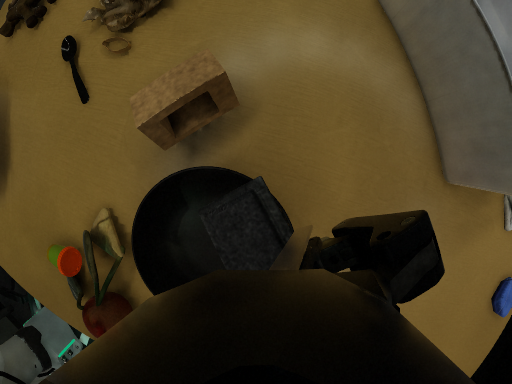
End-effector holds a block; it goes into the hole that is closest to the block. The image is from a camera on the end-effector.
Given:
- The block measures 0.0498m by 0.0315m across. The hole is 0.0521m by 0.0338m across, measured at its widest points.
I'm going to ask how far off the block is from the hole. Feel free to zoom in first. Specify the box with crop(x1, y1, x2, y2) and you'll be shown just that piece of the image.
crop(50, 10, 360, 320)
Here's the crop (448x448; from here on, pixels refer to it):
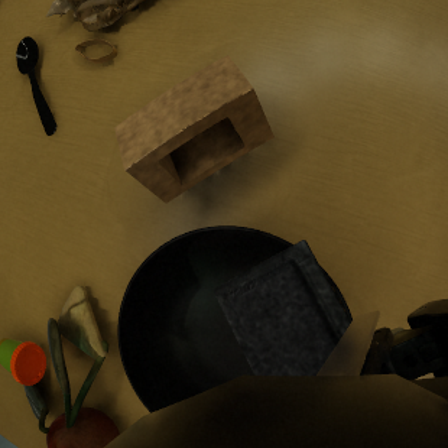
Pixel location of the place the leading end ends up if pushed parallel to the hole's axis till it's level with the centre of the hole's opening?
(202, 146)
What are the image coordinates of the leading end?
(263, 268)
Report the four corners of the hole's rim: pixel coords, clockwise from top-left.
(156, 161), (228, 116), (245, 146), (182, 185)
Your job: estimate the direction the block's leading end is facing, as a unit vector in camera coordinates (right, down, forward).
[-0.46, -0.86, 0.21]
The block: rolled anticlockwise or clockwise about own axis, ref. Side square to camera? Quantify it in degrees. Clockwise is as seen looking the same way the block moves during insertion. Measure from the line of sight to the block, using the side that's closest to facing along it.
Anticlockwise, 6.9°
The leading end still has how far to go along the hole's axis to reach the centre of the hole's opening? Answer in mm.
93.3 mm
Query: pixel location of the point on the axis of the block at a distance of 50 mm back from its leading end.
(310, 357)
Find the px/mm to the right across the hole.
1.5
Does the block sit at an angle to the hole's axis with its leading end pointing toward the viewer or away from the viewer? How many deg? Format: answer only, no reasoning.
Toward, 6.8°
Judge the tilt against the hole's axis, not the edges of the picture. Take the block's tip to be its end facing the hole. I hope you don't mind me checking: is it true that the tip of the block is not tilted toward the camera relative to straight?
No
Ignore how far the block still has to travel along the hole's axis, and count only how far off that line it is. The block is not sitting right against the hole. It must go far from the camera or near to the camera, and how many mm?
Far from the camera, by 5.8 mm.
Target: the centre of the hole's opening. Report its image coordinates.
(203, 152)
